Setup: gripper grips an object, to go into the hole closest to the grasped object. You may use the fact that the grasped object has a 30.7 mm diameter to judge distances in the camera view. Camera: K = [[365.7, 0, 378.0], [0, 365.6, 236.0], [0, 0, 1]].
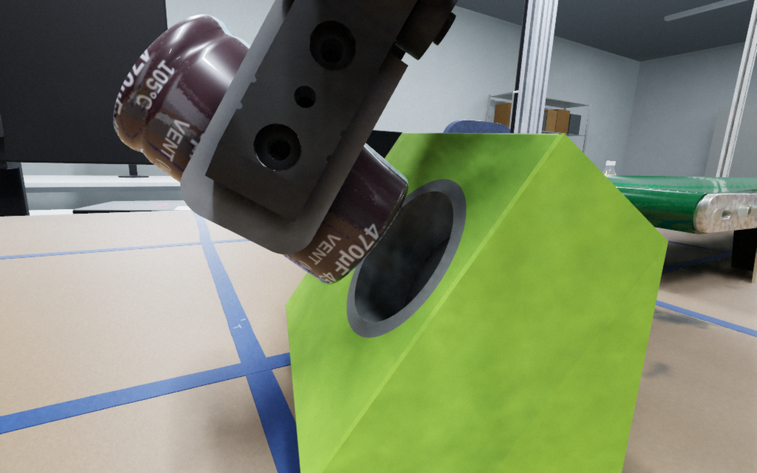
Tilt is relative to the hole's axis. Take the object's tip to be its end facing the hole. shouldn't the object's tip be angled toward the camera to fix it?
no

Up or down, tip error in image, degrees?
Down 5°

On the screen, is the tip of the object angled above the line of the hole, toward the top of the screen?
No

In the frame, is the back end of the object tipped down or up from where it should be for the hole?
up
